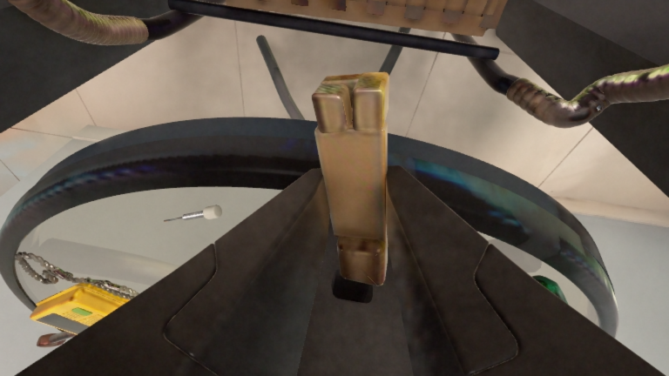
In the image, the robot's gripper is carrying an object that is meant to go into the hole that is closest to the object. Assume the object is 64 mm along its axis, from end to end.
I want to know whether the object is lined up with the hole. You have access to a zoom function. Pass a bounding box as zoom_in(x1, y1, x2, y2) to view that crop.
zoom_in(230, 66, 540, 376)
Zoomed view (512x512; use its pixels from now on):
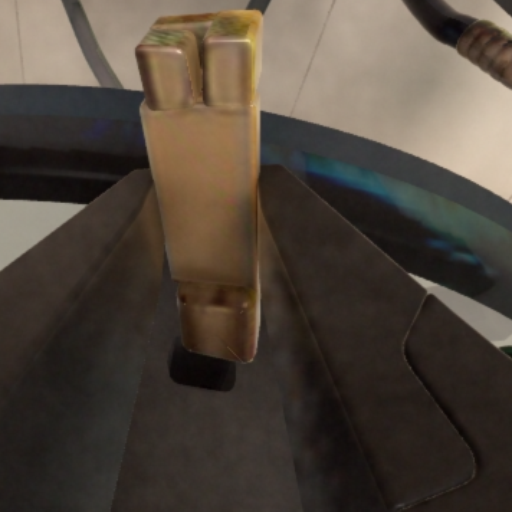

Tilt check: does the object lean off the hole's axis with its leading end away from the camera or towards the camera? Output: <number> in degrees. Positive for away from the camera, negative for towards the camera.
-1

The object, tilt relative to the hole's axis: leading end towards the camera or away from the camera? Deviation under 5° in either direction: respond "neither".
neither

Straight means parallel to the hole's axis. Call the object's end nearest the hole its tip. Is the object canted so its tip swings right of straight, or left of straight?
Right

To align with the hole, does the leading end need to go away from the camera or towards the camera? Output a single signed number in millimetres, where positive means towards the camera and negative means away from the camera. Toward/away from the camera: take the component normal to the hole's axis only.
-10

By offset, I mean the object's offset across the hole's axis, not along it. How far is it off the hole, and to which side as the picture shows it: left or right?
3 mm to the right

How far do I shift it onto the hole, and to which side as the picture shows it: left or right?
3 mm to the left
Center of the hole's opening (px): [201, 361]
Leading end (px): [222, 338]
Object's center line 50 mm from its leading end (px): [204, 126]
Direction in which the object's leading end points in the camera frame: [0.12, 0.76, 0.63]
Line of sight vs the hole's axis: 28°
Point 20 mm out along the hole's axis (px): [213, 321]

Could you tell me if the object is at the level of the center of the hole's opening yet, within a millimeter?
No
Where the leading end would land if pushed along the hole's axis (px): [202, 400]
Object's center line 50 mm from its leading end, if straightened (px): [284, 143]
